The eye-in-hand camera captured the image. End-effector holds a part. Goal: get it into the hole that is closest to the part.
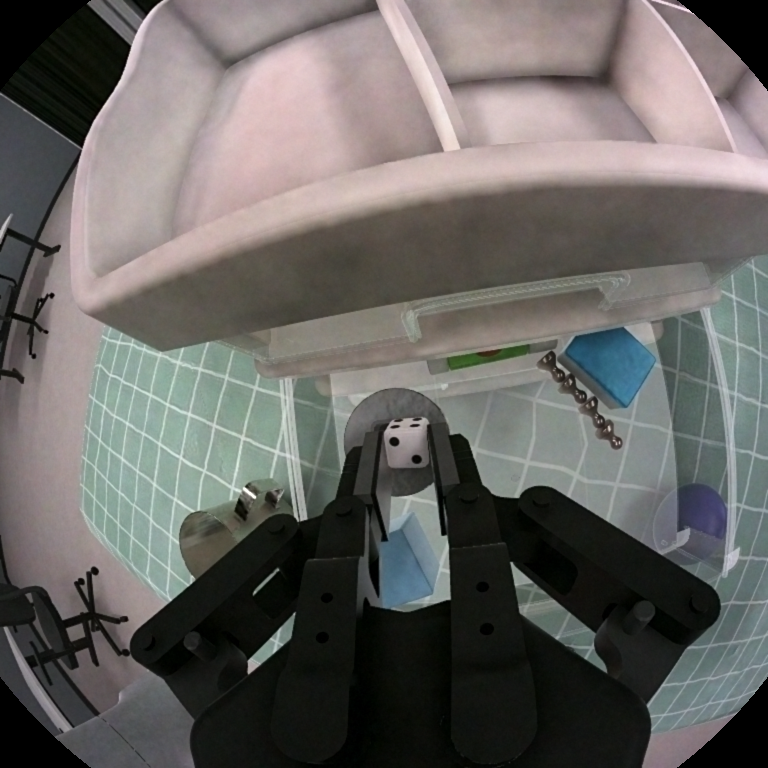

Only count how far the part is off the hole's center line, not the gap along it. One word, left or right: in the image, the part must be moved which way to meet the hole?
left

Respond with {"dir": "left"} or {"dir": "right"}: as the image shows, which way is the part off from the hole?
{"dir": "right"}

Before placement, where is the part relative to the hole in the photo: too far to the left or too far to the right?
It's too far to the right.

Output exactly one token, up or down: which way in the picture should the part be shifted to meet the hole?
down

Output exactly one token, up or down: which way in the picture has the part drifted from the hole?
up

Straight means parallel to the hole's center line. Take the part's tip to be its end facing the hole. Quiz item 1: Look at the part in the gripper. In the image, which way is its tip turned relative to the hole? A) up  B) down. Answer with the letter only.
A

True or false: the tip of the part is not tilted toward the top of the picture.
False
